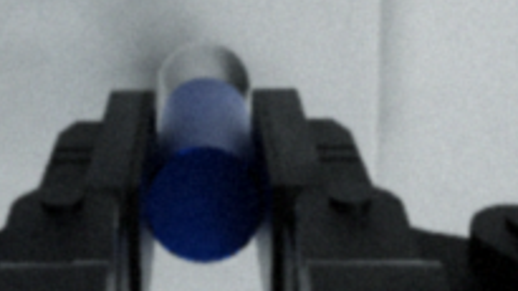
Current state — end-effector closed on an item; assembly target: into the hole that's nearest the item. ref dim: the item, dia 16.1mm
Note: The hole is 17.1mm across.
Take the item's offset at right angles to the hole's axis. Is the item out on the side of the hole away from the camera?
Yes
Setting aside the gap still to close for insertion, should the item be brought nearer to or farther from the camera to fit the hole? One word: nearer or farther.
nearer
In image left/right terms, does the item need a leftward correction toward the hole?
Yes
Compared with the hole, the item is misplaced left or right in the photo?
Right
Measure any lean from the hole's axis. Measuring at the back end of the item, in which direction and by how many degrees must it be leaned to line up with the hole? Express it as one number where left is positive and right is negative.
+2°
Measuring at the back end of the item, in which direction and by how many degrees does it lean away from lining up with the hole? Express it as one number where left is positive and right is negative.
-2°
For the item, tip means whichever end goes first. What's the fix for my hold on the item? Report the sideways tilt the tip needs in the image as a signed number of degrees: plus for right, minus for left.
2°
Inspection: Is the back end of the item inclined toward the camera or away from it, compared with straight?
The back end is inclined 6° toward the camera.
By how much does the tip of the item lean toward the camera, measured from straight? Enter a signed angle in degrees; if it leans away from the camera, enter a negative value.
-6°
